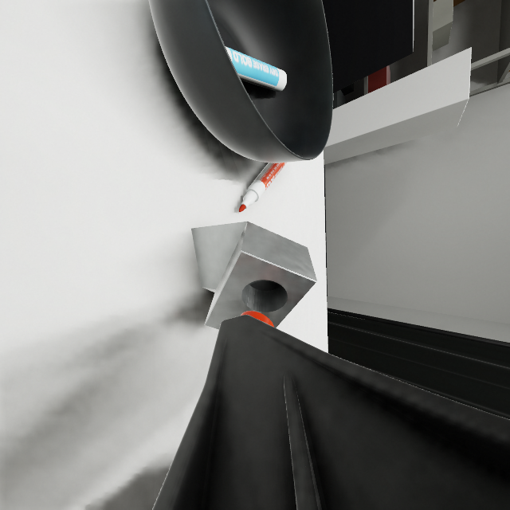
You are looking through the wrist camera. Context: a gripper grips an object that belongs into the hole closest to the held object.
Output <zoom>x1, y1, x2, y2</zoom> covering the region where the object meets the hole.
<zoom>210, 260, 310, 360</zoom>
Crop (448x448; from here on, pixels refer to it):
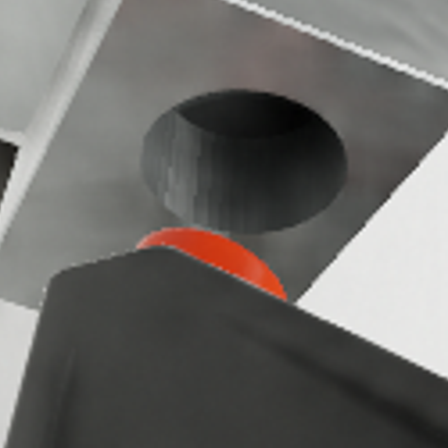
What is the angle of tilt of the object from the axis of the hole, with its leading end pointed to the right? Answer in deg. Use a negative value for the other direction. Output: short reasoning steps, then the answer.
Leading end at (210, 284)
10 mm back along its center line: (173, 369)
If it were straight, that would be at (204, 375)
The difference has a component of 31.1 px to the left
At about 10.66 px/mm, that's 31.1 / 10.66 = 2.9 mm
Its tail end leans asin(2.9 / 10) = 17° that way, so its leading end points to the right
=> +17
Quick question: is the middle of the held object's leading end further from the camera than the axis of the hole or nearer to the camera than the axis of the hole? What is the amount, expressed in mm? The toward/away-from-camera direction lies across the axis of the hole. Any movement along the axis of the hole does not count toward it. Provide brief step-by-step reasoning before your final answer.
Leading end at (210, 284), hole at (242, 166)
Gap along the axis ≈ 17.8 mm
Pushed straight in, it lands at (219, 157)
Its miss has a component of 7.8 px nearer to the camera
Scale that way ≈ 5.78 px/mm
Offset = 7.8 / 5.78 = 1.3 mm
=> Nearer, 1.3 mm
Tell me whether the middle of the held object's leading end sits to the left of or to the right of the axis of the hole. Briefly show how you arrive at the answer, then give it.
Leading end at (210, 284), hole at (242, 166)
Gap along the axis ≈ 17.8 mm
Pushed straight in, it lands at (219, 157)
Its miss has a component of 23.7 px to the left
Scale that way ≈ 8.34 px/mm
Offset = 23.7 / 8.34 = 2.8 mm
=> Left
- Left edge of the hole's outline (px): (139, 160)
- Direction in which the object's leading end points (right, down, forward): [0.36, -0.53, 0.77]
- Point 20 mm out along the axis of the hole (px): (236, 313)
